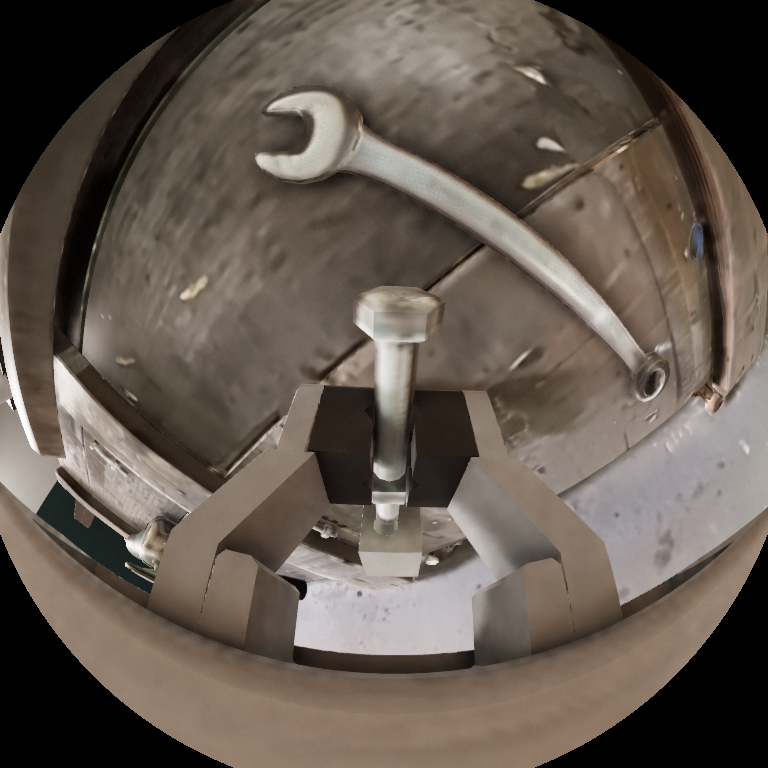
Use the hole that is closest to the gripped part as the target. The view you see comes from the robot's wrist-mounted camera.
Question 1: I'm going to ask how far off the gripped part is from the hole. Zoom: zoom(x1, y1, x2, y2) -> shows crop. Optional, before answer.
zoom(320, 470, 450, 600)
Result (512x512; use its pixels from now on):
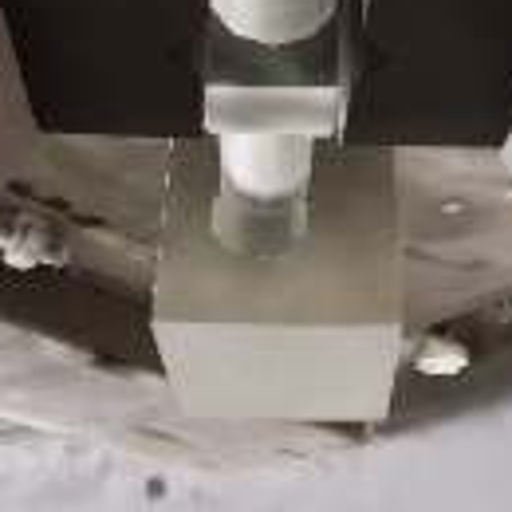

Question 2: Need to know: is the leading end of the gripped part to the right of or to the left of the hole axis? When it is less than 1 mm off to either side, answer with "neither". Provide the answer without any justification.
neither

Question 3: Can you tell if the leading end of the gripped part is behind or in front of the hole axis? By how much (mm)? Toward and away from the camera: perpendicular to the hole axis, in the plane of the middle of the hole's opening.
1 mm behind

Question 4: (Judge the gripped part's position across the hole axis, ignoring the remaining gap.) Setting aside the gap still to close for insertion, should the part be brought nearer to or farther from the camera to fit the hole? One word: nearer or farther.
nearer

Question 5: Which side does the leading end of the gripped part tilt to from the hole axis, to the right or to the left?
Left

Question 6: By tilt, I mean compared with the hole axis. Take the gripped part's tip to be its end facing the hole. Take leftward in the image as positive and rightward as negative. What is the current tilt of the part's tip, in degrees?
4°

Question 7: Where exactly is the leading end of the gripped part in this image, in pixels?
(264, 184)

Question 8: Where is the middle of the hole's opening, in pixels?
(259, 216)

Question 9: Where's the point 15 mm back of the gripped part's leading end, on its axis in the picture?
(270, 69)

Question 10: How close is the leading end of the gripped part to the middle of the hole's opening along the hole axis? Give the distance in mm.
4 mm

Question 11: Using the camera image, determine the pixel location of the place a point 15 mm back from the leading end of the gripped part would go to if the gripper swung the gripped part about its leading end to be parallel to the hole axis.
(255, 71)

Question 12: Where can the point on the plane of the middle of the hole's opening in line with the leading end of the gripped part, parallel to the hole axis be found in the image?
(265, 207)
